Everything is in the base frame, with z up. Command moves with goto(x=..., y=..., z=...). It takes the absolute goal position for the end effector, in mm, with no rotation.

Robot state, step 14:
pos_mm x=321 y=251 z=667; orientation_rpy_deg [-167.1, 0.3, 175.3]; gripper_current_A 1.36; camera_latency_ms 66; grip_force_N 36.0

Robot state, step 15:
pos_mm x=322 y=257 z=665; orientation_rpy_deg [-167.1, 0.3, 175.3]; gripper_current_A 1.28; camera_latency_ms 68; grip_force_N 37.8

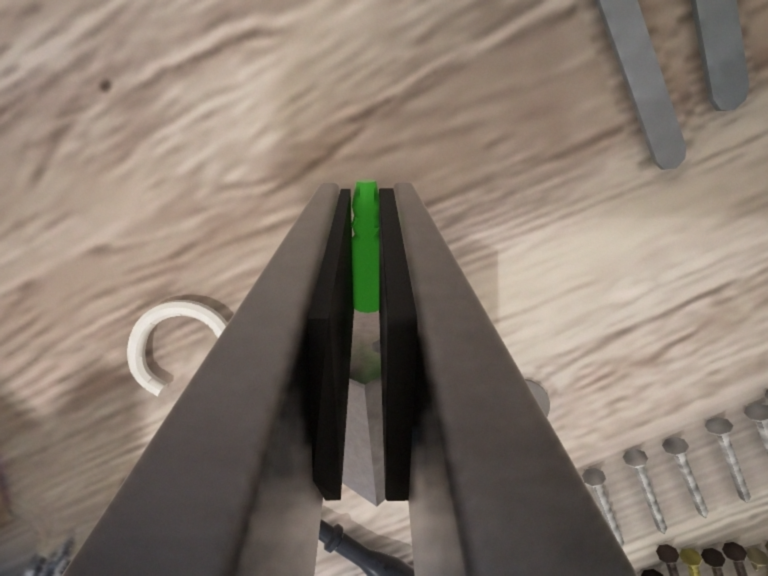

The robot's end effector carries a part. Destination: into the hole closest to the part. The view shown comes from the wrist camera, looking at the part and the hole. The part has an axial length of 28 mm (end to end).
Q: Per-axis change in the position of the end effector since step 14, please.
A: x=1 y=6 z=-2
